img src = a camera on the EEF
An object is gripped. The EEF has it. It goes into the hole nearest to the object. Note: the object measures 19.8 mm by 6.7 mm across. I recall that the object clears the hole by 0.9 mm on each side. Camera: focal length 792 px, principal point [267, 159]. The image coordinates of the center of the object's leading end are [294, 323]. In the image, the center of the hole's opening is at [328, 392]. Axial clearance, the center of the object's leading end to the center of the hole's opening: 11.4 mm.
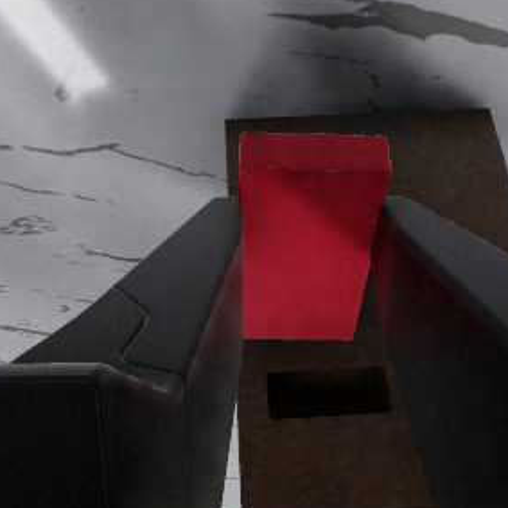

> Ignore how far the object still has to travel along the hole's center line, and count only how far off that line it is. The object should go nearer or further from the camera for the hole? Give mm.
Nearer, 6.8 mm.
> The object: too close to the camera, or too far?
Too far
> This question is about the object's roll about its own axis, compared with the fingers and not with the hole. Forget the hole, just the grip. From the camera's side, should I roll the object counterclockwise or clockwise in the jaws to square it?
counterclockwise
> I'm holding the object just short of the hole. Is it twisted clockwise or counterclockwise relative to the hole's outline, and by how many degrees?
Clockwise, 4 degrees.
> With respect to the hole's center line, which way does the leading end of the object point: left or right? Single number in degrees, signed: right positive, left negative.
0
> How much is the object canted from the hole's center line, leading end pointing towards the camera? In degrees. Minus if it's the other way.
+6
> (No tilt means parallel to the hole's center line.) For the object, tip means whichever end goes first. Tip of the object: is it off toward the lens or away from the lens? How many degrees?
Toward the lens, 6°
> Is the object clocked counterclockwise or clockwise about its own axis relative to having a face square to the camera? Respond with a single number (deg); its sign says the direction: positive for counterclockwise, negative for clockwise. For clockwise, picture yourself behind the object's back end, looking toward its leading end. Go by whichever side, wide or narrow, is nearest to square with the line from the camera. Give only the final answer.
+7
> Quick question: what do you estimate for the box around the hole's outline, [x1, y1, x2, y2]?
[265, 366, 391, 419]
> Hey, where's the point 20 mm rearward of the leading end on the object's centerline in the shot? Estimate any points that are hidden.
[302, 255]
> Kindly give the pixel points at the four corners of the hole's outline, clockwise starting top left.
[265, 372], [384, 366], [391, 412], [269, 419]
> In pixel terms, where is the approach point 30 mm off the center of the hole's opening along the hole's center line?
[343, 321]
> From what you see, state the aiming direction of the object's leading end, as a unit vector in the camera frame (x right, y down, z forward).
[-0.04, 0.67, 0.74]
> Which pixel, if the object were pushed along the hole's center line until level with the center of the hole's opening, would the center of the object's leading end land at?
[291, 349]
